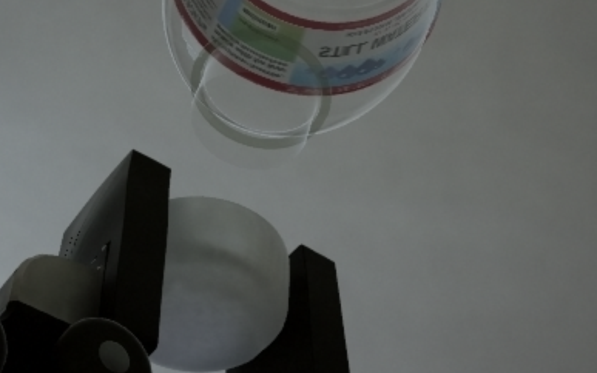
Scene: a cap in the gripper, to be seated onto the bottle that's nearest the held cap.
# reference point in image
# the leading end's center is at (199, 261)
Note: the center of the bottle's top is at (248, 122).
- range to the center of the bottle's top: 19.0 cm
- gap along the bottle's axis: 35.2 mm
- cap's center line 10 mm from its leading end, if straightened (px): (183, 307)
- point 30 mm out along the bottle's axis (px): (209, 230)
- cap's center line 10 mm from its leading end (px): (196, 308)
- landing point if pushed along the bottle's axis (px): (247, 131)
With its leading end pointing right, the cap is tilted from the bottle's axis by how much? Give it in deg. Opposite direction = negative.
-10.9
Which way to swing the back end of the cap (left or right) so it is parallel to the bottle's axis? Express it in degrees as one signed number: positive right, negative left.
-10.9
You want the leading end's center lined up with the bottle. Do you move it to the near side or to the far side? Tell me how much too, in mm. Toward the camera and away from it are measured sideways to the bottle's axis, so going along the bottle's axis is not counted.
near side, 2.1 mm
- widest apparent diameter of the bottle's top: 121 px
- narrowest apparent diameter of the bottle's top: 94 px
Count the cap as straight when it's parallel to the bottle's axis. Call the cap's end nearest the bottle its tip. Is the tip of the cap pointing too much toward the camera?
No
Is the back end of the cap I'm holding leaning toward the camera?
Yes.
